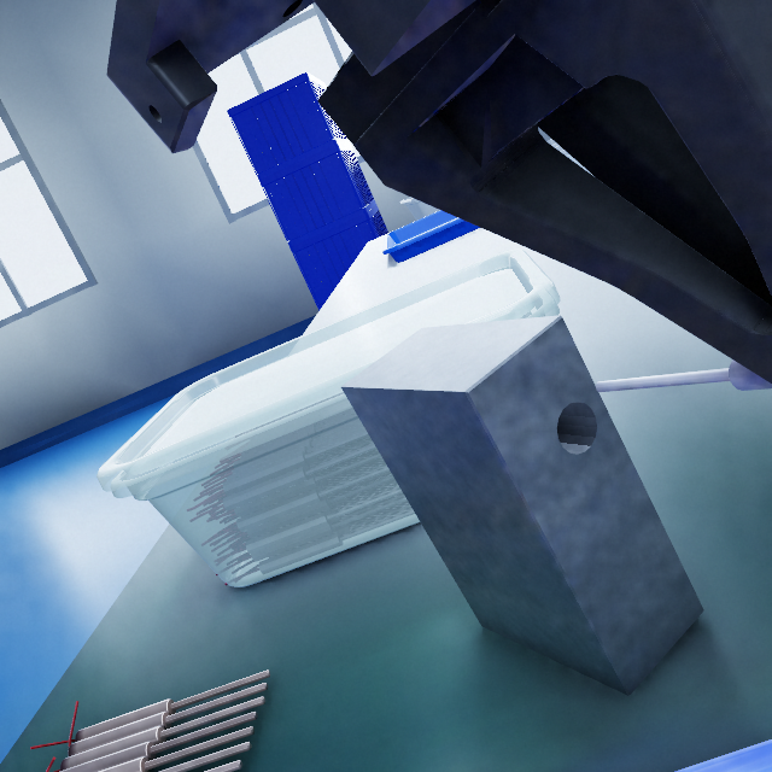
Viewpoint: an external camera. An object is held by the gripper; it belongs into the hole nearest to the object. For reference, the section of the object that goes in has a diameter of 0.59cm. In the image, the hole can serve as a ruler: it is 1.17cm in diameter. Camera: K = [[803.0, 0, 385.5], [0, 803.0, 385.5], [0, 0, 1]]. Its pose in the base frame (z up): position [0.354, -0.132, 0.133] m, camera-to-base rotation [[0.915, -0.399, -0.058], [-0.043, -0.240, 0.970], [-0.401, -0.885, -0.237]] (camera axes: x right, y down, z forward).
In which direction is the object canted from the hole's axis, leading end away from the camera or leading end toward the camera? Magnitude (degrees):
Away, 3 degrees
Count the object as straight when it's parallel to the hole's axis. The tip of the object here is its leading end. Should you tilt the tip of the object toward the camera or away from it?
toward
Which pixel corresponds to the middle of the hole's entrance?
(577, 427)
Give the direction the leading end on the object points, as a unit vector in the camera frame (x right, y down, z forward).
[-0.43, 0.06, 0.90]
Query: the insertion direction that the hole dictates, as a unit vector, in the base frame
[-0.49, 0.87, 0.00]
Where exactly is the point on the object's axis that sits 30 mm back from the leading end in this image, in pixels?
(710, 377)
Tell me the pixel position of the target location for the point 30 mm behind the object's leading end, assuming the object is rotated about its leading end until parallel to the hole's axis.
(717, 389)
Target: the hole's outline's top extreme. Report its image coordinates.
(578, 401)
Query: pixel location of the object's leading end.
(598, 387)
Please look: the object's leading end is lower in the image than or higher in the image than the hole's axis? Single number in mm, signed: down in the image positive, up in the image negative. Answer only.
-9
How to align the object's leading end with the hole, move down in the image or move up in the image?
Down
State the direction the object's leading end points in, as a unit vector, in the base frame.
[-0.47, 0.88, -0.09]
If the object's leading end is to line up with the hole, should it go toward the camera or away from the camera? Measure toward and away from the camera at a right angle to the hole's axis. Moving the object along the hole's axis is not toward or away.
Away
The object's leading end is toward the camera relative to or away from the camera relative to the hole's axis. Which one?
Toward
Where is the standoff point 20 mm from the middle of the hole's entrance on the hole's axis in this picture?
(645, 434)
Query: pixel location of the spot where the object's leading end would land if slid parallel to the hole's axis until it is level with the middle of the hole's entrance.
(571, 386)
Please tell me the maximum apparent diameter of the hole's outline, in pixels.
53 px
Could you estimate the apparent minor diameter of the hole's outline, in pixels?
40 px
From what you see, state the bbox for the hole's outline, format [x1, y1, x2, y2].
[556, 401, 597, 454]
